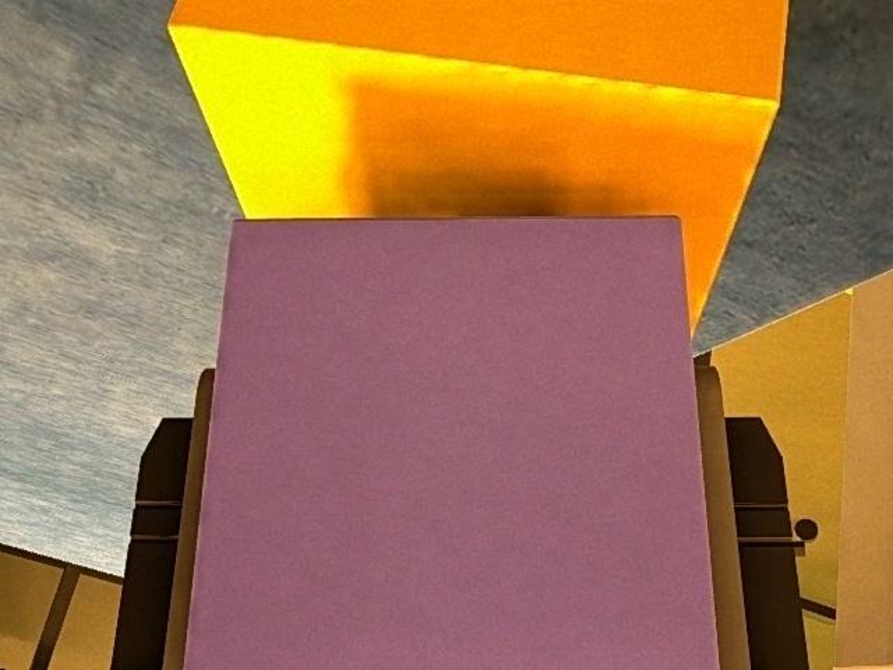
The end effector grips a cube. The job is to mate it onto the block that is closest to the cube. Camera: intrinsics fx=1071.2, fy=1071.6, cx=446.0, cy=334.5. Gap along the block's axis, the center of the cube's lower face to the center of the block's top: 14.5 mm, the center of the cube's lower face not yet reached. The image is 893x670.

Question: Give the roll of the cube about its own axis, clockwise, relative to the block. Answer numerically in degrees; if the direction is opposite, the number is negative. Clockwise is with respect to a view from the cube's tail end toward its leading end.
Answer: 1
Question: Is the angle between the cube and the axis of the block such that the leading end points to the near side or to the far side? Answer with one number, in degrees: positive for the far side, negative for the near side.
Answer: 0
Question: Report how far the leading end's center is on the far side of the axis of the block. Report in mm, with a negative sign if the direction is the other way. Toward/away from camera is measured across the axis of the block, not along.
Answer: -3
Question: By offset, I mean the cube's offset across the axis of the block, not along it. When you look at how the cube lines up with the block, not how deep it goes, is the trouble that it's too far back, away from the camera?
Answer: No
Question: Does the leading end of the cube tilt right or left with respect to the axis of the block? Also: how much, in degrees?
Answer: left, 11°
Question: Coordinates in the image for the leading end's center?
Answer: (460, 310)
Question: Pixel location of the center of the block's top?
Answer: (470, 226)
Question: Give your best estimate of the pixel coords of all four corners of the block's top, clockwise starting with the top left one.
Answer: (163, 25), (782, 104), (683, 367), (278, 301)
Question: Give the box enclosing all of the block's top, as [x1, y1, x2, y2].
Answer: [163, 25, 782, 367]
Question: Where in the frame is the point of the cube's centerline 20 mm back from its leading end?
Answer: (459, 456)
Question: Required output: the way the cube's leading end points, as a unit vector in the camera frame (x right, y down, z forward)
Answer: [0.01, -0.92, 0.40]
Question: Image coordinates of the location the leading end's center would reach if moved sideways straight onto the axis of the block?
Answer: (450, 318)
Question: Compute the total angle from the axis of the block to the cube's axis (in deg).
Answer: 11°
